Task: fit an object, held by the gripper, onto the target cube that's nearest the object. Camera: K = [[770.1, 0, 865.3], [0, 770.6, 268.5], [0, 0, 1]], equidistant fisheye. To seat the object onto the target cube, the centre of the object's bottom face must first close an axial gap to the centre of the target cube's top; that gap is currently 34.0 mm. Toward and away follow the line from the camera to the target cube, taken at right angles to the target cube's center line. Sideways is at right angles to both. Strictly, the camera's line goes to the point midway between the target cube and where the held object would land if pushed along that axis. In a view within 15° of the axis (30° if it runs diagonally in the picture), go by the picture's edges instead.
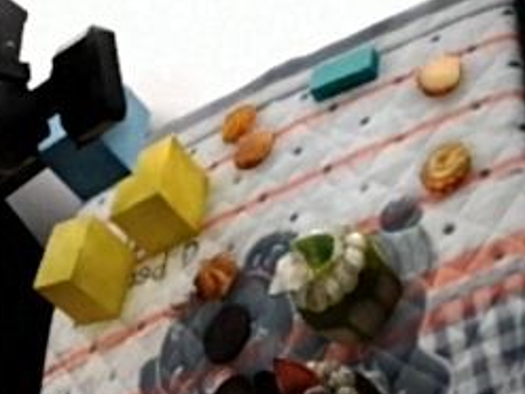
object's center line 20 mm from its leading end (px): [101, 141]
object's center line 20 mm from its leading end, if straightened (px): [101, 141]

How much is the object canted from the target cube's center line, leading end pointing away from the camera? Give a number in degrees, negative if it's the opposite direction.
+1
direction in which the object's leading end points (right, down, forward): [-0.03, 0.49, 0.87]
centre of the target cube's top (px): [139, 175]
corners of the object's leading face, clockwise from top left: [100, 143], [151, 113], [135, 174], [83, 204]
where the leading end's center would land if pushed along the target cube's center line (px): [142, 184]
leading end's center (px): [117, 157]

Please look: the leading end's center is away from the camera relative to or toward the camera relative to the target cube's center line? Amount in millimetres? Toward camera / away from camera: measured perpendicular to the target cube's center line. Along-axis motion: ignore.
Hard to tell from this view: somewhere between 21 mm toward and 5 mm toward. I'd look again from closer, or from another side.
